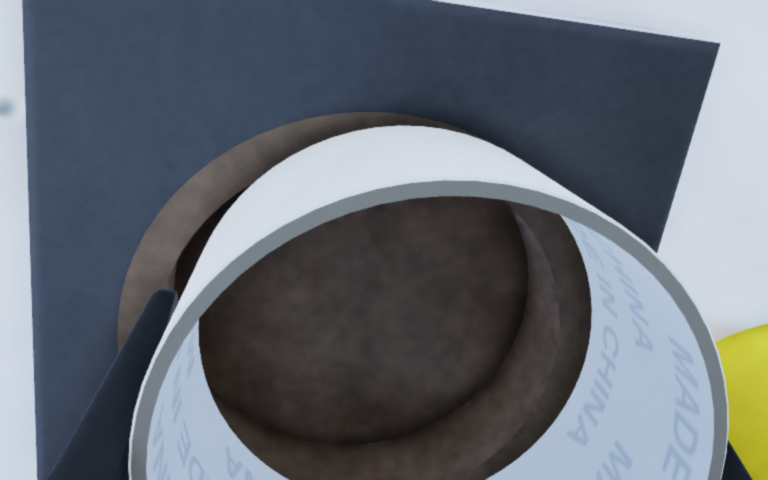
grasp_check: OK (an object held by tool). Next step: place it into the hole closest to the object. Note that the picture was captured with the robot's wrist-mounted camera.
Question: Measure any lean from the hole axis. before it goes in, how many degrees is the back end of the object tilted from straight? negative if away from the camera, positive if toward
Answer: +5°
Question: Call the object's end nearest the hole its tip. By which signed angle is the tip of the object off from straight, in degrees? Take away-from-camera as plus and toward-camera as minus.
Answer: +5°
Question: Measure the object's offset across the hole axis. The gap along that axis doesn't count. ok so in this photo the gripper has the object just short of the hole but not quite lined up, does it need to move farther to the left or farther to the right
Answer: farther to the left
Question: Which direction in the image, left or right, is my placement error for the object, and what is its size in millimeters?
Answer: Right, 7.5 mm
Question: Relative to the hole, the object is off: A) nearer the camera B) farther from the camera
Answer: A
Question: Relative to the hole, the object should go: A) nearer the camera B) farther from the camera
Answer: B
